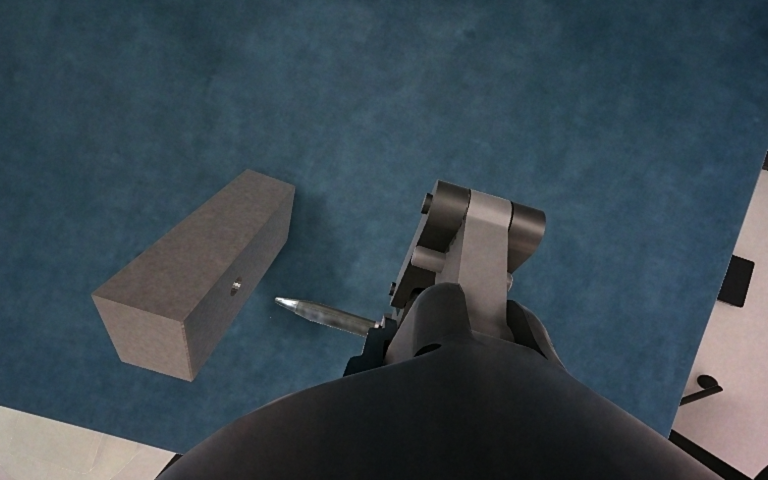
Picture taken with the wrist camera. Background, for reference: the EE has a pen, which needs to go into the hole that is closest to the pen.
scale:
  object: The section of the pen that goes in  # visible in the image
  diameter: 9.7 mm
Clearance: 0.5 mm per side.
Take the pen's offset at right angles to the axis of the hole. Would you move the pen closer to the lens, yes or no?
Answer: Yes
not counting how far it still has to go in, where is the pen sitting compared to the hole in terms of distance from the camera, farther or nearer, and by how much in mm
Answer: farther, 8.9 mm
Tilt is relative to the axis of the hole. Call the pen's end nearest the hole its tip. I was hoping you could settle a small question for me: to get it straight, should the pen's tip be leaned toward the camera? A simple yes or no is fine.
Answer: Yes
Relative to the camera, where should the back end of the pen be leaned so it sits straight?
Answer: Away from the camera
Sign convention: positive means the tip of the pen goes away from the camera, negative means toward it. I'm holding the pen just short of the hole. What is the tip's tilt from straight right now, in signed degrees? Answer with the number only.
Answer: 7
